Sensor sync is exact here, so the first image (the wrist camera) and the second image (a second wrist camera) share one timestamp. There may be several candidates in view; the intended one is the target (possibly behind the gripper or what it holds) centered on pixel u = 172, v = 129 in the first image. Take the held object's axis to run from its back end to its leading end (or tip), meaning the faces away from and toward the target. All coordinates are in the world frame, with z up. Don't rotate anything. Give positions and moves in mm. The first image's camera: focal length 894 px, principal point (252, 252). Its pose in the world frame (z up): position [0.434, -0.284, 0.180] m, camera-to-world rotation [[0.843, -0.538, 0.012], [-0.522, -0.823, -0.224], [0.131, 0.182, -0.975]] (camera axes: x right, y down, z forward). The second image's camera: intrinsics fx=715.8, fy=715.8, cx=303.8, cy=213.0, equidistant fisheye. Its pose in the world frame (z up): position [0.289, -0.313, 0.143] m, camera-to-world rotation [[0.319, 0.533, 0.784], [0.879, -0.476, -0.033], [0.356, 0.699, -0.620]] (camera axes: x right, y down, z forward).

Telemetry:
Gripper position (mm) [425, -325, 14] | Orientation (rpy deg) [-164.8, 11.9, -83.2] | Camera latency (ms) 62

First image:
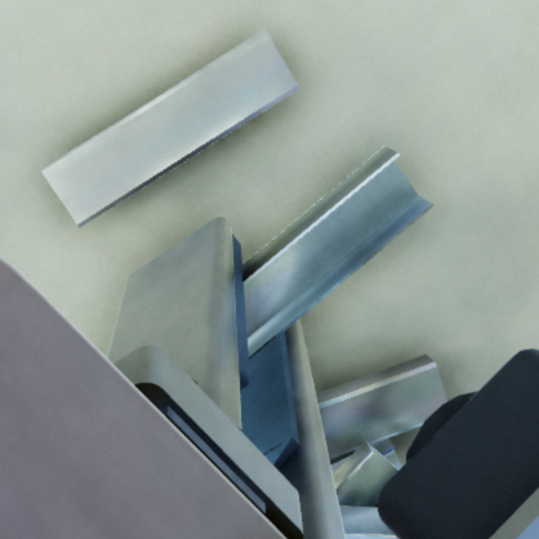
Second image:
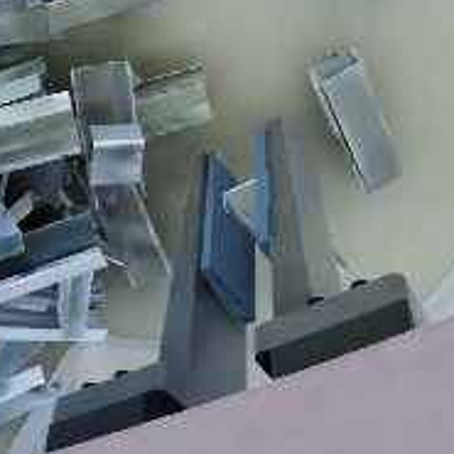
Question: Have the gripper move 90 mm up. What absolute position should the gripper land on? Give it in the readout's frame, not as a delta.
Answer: [425, -325, 104]
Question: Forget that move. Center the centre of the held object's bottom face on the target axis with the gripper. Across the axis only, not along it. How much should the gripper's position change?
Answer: [-6, 31, 0]
